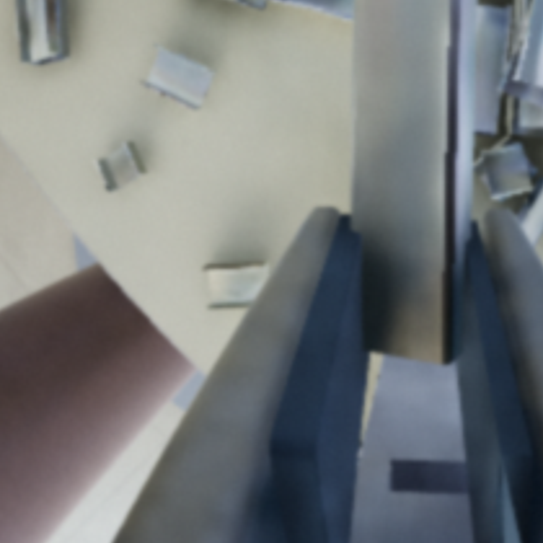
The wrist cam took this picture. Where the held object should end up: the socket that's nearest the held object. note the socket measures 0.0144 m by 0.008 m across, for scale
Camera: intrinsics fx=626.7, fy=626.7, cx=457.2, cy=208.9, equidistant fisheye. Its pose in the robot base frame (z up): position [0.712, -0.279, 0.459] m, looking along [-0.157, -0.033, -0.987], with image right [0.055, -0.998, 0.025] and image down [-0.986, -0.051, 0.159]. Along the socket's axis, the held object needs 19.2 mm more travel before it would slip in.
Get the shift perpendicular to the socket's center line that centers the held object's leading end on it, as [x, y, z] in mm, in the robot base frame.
[0.1, -4.7, -1.5]
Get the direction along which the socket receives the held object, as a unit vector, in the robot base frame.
[-1.00, -0.01, 0.00]
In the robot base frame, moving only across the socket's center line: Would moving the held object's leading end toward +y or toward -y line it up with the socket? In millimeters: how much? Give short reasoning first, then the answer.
Move to the right ≈ 4.7 mm, along [0.01, -1.00, -0.01]
Move away from the viewer ≈ 1.5 mm, along [0.00, 0.01, -1.00]
y: 4.7 × -1.0 + 1.5 × 0.01 = -4.7 mm
Answer: 4.7 mm -y
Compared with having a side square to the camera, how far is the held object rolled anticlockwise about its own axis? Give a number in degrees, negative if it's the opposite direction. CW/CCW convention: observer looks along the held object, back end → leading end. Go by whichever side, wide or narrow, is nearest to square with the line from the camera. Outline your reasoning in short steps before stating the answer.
Across its leading end, its midline runs from (362, 339) to (458, 356)
Square to the camera, that would run from (356, 347) to (461, 348)
So it's rolled about 24° clockwise
Answer: -24
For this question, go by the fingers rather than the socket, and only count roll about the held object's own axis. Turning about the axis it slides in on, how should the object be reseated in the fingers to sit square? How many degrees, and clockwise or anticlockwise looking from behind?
24 degrees anticlockwise
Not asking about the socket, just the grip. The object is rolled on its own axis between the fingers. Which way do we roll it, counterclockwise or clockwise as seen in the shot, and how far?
Counterclockwise, 24°
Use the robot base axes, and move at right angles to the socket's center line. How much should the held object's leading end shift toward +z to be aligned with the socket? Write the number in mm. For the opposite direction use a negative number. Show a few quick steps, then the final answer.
Move to the right ≈ 4.7 mm, along [0.01, -1.00, -0.01]
Move away from the viewer ≈ 1.5 mm, along [0.00, 0.01, -1.00]
z: 4.7 × -0.01 + 1.5 × -1.0 = -1.5 mm
Answer: -1.5
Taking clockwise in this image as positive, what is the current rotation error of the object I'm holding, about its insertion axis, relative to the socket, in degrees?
+21°
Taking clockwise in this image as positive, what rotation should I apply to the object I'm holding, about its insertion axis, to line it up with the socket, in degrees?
-21°
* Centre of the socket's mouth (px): (443, 476)
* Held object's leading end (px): (409, 348)
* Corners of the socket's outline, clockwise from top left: (391, 458), (494, 461), (499, 494), (386, 491)
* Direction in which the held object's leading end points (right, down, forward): [-0.02, 0.99, 0.15]
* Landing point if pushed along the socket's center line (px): (407, 481)
